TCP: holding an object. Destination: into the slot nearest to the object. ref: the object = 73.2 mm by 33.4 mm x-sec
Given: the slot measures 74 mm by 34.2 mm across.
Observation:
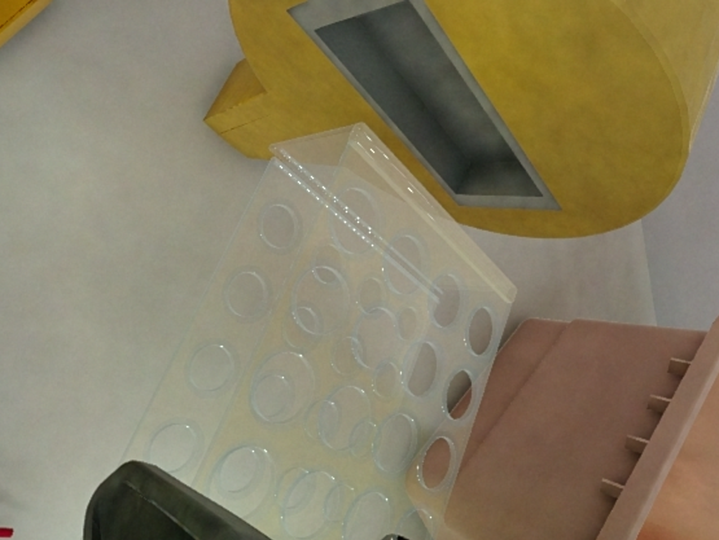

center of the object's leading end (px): [405, 221]
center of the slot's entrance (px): [438, 120]
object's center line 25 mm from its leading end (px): [371, 304]
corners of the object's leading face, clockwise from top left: [269, 142], [363, 119], [519, 288], [430, 284]
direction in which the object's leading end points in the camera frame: [0.35, -0.89, 0.28]
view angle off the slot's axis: 59 degrees
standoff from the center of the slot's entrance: 32 mm
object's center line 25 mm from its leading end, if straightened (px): [366, 303]
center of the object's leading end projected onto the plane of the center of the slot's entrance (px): [450, 125]

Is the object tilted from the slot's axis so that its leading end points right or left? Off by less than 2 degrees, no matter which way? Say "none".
left

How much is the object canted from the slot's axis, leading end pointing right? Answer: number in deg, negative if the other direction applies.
-3

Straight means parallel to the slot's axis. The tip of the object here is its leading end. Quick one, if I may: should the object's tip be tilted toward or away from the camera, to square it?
Toward

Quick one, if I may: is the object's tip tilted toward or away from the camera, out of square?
Away

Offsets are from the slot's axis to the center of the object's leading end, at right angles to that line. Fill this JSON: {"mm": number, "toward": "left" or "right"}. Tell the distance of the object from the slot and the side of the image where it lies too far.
{"mm": 4, "toward": "right"}

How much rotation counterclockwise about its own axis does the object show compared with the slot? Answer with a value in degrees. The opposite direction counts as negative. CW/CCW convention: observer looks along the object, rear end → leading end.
1
